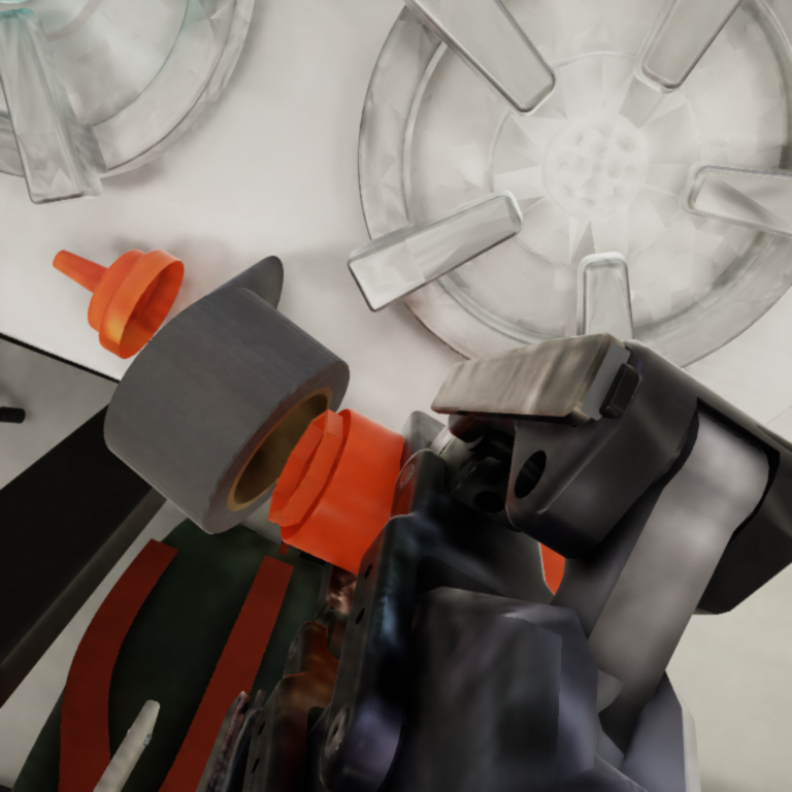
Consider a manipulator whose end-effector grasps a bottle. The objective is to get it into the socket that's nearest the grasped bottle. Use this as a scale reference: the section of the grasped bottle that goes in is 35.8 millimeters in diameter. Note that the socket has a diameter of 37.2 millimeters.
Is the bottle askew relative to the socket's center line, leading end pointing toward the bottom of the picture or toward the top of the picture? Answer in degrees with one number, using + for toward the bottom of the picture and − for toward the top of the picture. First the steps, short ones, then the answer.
Leading end at (298, 463)
20 mm back along its center line: (368, 499)
If it were straight, that would be at (363, 516)
The difference has a component of 17.0 px toward the top of the picture
At about 4.21 px/mm, that's 17.0 / 4.21 = 4.0 mm
Its tail end leans asin(4.0 / 20) = 12° that way, so its leading end points toward the bottom of the picture
Answer: 12

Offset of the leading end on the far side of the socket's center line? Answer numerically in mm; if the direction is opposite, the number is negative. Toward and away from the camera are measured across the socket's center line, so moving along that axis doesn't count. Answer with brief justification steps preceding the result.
Leading end at (298, 463), socket at (282, 449)
Gap along the axis ≈ 10.4 mm
Pushed straight in, it lands at (265, 437)
Its miss has a component of 20.6 px to the near side
Scale that way ≈ 1.05 px/mm
Offset = 20.6 / 1.05 = 19.6 mm
Answer: -19.6

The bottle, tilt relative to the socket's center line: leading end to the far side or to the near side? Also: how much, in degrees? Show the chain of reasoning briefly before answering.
If it were straight, the bottle would be seen about 77° from end-on
It's seen about 102° from end-on
Its tail end leans 102 - 77 = 25° to the far side, so its leading end points to the near side
Answer: 25 degrees to the near side
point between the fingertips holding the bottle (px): (403, 492)
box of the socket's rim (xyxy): [233, 394, 327, 504]
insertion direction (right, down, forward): [-0.78, -0.60, 0.17]
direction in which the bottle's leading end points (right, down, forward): [-0.84, -0.47, -0.28]
